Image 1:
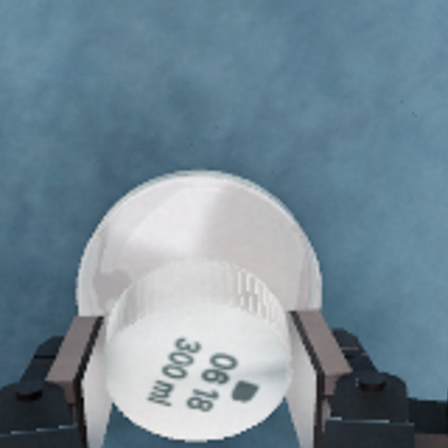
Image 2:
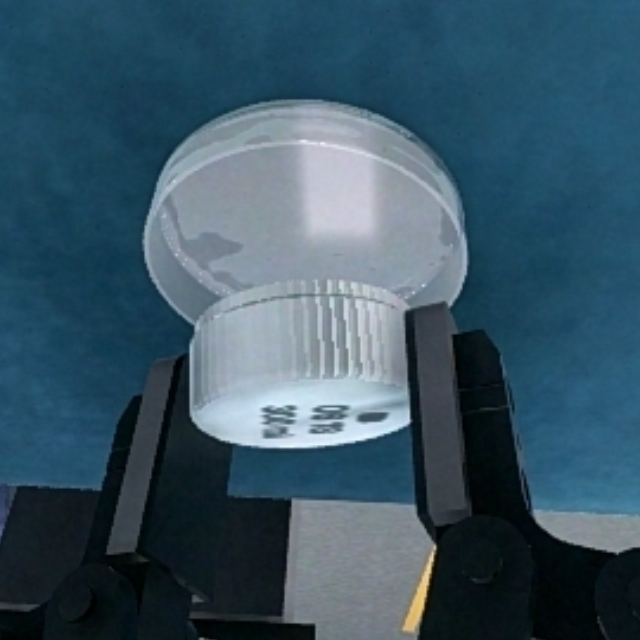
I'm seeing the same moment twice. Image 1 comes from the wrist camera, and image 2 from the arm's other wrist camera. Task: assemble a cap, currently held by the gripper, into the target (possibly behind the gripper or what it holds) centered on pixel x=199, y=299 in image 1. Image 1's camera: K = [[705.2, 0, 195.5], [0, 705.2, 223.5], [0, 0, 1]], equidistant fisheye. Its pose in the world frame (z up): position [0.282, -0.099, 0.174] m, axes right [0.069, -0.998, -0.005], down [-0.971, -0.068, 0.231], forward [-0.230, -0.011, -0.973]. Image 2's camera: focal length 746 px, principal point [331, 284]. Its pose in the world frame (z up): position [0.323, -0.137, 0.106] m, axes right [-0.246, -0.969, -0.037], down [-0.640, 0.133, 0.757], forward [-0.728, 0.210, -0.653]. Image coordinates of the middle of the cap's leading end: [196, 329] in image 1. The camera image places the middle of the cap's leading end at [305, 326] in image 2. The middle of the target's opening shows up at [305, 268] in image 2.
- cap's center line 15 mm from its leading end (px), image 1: [198, 372]
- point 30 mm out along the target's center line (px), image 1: [199, 348]
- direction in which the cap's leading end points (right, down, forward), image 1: [-0.02, -0.49, 0.87]
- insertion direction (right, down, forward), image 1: [0.00, -0.23, 0.97]
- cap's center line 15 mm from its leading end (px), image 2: [310, 406]
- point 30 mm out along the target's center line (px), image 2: [294, 407]
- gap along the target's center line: 11.0 mm
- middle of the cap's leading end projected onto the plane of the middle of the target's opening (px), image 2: [308, 280]
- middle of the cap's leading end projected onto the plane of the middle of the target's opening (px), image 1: [197, 312]
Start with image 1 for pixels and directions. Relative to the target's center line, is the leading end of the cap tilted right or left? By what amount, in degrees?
left, 2°
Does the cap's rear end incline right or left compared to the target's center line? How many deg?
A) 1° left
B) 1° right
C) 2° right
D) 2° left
C
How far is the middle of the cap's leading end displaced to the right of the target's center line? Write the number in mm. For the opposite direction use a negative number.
-0.5
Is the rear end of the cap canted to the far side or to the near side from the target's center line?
far side
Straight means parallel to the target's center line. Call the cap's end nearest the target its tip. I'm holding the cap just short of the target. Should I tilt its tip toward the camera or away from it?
Away from the camera.
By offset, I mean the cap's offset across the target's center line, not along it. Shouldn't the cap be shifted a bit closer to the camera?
Yes
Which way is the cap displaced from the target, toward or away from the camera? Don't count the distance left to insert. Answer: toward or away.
away
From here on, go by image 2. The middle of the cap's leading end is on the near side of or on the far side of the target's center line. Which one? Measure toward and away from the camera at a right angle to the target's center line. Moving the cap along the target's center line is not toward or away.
far side
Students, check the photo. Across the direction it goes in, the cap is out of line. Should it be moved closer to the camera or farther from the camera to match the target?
Closer
